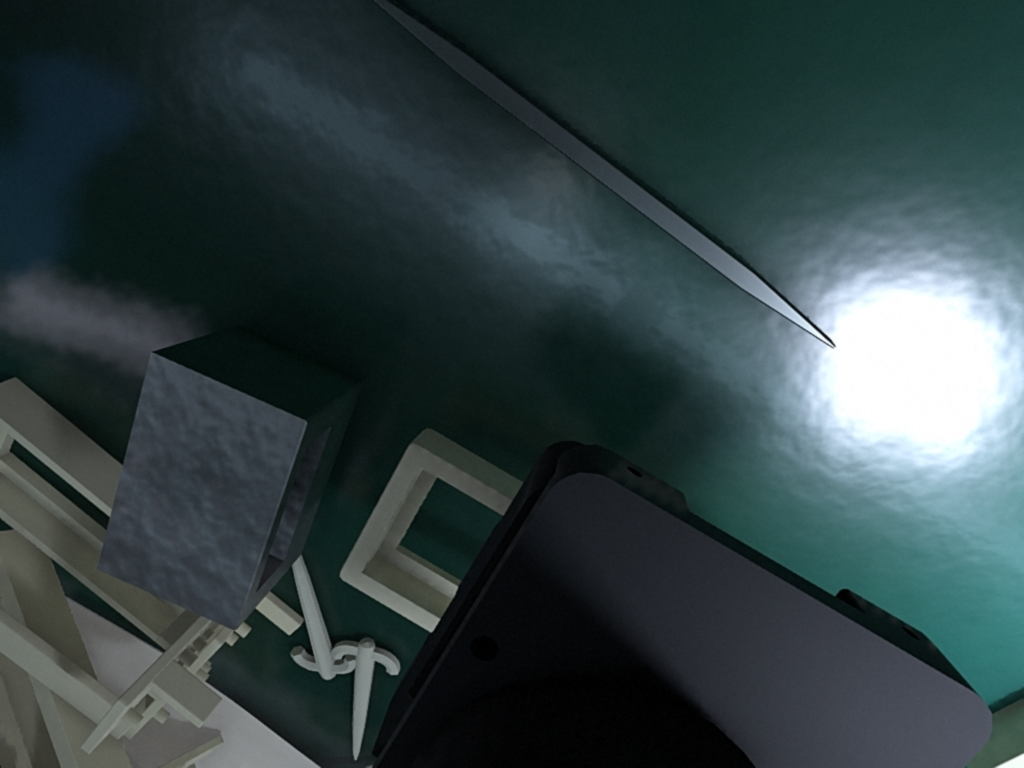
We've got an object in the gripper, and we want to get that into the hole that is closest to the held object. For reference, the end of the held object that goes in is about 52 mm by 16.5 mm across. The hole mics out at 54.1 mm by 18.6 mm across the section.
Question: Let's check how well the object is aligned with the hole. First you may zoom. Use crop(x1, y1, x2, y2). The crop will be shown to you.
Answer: crop(150, 310, 520, 680)
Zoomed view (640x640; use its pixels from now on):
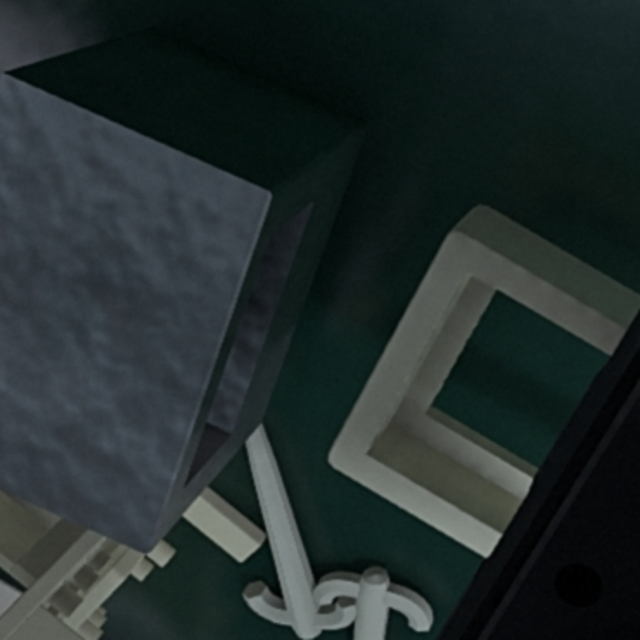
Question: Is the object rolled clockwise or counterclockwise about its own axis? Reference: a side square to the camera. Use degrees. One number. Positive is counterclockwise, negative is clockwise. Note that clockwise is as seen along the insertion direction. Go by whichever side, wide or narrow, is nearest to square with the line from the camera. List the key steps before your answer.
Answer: Across its leading end, its midline runs from [341, 439] to [465, 212]
Square to the camera, that would run from [321, 459] to [476, 208]
So it's rolled about 29° counterclockwise
Answer: 29
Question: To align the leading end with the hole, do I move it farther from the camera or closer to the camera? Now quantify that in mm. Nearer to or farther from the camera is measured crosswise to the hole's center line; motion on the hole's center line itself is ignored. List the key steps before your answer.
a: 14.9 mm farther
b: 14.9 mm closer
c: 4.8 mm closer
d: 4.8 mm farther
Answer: Leading end at [401, 329], hole at [249, 343]
Gap along the axis ≈ 24.5 mm
Pushed straight in, it lands at [278, 275]
Its miss has a component of 6.2 px closer to the camera
Scale that way ≈ 1.3 px/mm
Offset = 6.2 / 1.3 = 4.8 mm
Answer: d
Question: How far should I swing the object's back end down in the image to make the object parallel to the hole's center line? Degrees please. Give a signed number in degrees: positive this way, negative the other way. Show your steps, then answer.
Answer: Leading end at [401, 329]
30 mm back along its center line: [543, 413]
If it were straight, that would be at [552, 397]
The difference has a component of 18.7 px down in the image
At about 5.71 px/mm, that's 18.7 / 5.71 = 3.3 mm
Its back end leans asin(3.3 / 30) = 6° that way, so its leading end points up in the image
Answer: -6
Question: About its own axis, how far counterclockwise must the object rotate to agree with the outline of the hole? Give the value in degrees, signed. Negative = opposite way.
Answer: 3
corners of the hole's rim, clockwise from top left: [270, 235], [314, 200], [231, 435], [182, 489]
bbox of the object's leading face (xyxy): [323, 200, 477, 461]
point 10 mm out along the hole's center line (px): [299, 366]
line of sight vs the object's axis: 84°
